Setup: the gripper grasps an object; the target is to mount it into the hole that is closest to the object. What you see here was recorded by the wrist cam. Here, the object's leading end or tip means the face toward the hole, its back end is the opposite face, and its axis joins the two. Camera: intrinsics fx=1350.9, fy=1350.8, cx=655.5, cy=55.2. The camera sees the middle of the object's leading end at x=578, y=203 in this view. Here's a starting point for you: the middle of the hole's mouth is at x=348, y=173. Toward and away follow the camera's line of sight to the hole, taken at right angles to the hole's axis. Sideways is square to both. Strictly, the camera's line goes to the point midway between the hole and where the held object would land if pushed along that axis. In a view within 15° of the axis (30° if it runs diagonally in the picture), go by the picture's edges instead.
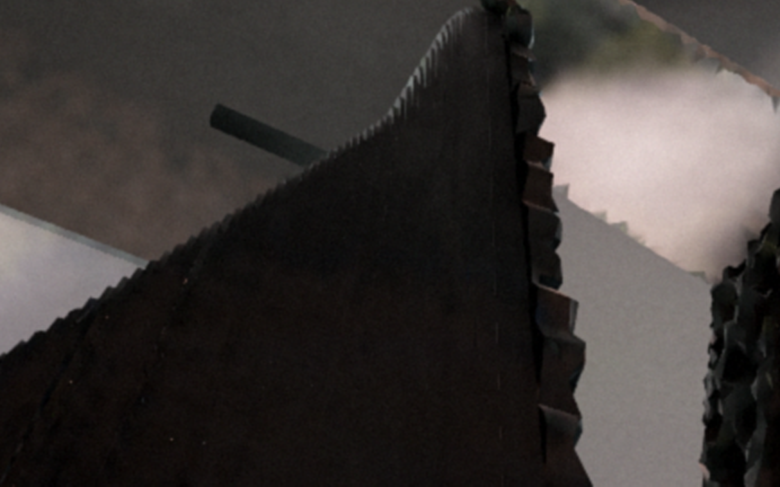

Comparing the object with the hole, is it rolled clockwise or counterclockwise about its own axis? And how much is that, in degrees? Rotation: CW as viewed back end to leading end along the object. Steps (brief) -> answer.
Across its leading end, its midline runs from x=437, y=117 to x=724, y=292
Matched to the hole, that would run from x=415, y=159 to x=730, y=244
So it's rolled about 27° clockwise
So: Clockwise, 27 degrees
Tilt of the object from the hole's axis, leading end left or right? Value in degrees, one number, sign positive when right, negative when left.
15
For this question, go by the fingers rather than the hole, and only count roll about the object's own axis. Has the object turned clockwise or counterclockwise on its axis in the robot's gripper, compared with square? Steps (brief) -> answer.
Across its leading end, its midline runs from x=437, y=117 to x=724, y=292
Square in the fingers, that would run from x=415, y=154 to x=731, y=249
So it's rolled about 25° clockwise
So: Clockwise
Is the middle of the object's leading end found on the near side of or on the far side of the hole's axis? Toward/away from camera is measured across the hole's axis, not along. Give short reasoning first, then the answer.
Leading end at x=578, y=203, hole at x=348, y=173
Gap along the axis ≈ 32.1 mm
Pushed straight in, it lands at x=400, y=374
Its miss has a component of 113.7 px to the near side
Scale that way ≈ 7.26 px/mm
Offset = 113.7 / 7.26 = 15.7 mm
So: Near side
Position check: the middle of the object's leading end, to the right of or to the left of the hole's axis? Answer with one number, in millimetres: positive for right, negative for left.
18.3
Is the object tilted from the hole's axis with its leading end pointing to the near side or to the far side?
Near side
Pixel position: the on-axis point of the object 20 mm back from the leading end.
x=669, y=22
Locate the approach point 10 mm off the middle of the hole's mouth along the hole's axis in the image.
x=392, y=121
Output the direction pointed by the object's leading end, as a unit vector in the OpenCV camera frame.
[-0.39, 0.78, 0.49]
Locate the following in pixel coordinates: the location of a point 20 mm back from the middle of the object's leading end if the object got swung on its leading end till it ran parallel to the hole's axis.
x=719, y=68
